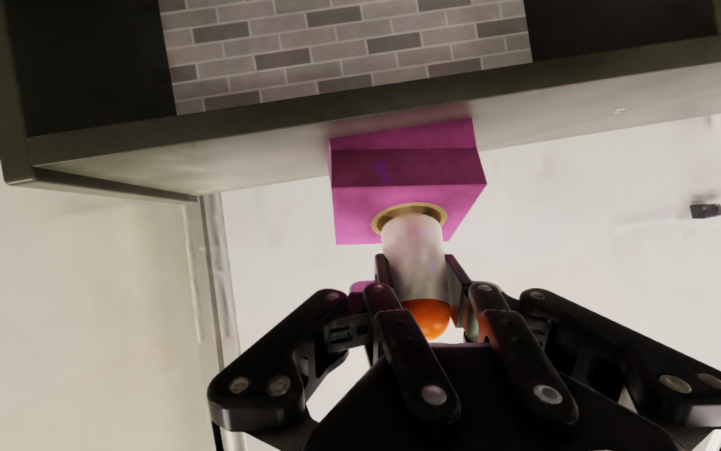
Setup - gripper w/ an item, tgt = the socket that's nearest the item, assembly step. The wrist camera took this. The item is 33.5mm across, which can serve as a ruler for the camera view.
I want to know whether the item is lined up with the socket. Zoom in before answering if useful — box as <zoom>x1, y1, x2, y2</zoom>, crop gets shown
<zoom>270, 150, 480, 360</zoom>
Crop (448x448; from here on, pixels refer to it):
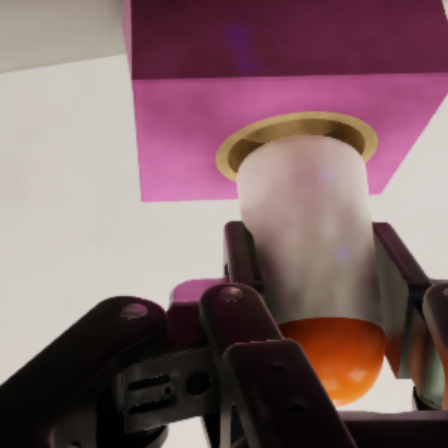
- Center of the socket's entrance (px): x=295, y=154
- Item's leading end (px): x=299, y=167
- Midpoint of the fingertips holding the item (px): x=302, y=255
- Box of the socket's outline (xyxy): [228, 118, 365, 184]
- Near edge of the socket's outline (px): x=290, y=120
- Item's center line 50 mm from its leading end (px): x=320, y=355
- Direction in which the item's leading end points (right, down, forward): [-0.01, -0.83, 0.55]
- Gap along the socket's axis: 3.8 mm
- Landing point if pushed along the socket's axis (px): x=297, y=154

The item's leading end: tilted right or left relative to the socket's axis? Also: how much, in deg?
Right, 1.4 degrees

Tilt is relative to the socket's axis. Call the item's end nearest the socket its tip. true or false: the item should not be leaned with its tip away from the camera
true
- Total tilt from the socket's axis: 6.5 degrees
